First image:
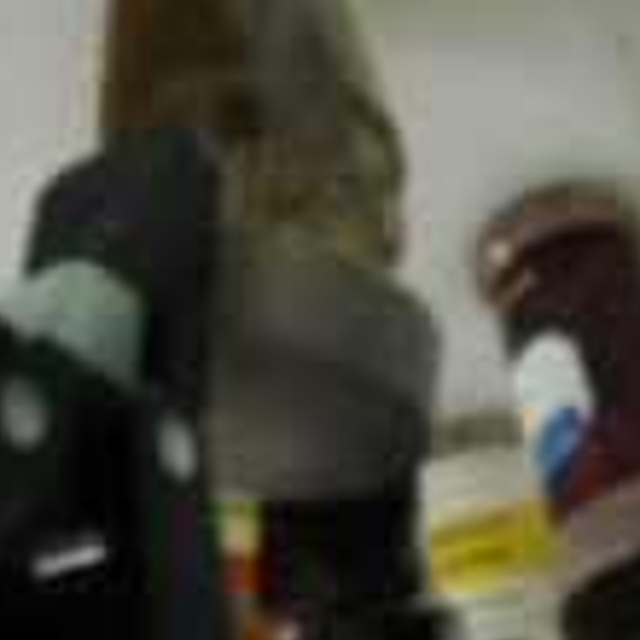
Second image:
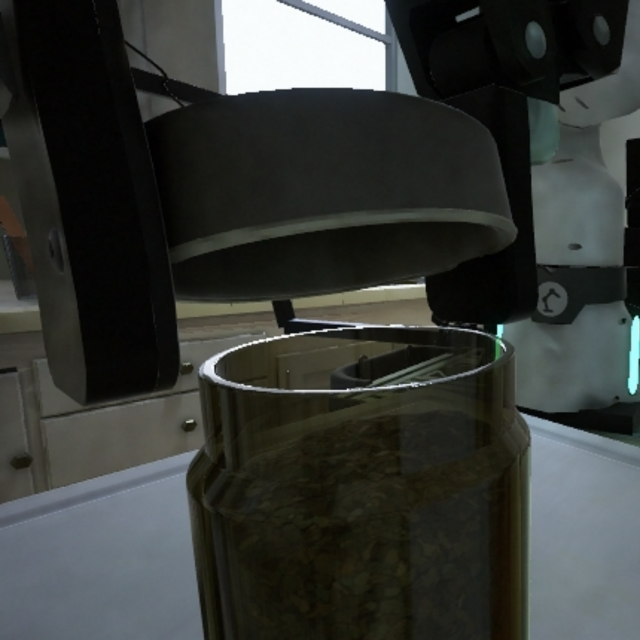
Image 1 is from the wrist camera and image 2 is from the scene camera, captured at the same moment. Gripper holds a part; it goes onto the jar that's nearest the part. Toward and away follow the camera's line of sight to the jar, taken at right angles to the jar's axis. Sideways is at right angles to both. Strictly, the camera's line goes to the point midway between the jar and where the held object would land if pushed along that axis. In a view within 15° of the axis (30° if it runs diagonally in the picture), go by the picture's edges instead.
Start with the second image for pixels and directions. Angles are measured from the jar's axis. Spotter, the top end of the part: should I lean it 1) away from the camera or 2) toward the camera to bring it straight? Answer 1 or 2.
2
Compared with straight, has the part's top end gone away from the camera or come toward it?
Away
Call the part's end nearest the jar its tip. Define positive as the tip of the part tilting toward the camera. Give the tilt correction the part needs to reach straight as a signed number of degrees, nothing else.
-14
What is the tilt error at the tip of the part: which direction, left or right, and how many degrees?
Right, 8°
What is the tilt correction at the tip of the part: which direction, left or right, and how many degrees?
Left, 8°
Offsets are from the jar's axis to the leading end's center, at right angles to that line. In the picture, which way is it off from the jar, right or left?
left
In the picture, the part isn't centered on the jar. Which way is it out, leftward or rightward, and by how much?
Leftward, 2.2 mm
